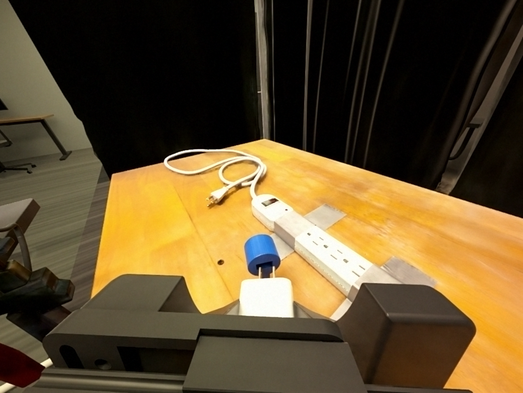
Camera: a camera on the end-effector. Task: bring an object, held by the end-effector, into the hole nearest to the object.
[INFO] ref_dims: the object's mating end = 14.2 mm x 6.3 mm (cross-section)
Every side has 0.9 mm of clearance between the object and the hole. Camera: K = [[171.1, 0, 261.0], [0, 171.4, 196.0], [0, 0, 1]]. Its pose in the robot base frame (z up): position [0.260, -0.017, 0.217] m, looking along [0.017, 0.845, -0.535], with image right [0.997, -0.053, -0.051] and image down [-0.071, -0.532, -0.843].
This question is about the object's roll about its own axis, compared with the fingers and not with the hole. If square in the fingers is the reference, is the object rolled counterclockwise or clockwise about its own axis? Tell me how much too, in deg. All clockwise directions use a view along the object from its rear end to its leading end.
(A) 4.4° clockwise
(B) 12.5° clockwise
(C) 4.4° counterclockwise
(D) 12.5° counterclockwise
D
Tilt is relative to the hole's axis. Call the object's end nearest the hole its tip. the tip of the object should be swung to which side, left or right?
left
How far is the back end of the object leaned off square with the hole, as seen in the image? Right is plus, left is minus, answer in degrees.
-16.2°
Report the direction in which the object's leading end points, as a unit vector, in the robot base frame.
[0.10, 0.98, 0.15]
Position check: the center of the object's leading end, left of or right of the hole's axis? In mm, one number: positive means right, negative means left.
+2.0
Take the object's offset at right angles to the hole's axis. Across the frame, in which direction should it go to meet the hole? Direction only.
left
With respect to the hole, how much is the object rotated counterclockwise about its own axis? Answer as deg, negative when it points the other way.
+10.7
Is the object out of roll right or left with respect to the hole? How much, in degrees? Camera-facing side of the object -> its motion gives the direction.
10.7° left
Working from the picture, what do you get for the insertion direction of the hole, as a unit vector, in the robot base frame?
[-0.16, 0.99, 0.00]
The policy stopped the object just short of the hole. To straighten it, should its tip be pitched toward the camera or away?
Its tip should be pitched away from the camera.
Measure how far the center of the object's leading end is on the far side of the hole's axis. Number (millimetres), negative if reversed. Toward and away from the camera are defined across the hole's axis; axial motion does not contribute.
+0.8
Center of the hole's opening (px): (264,265)
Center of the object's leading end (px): (267,267)
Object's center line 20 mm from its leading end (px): (267,290)
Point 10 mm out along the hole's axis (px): (267,275)
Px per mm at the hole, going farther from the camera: 0.7
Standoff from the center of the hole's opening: 2.3 mm
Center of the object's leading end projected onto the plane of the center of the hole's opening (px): (266,265)
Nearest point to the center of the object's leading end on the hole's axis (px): (265,267)
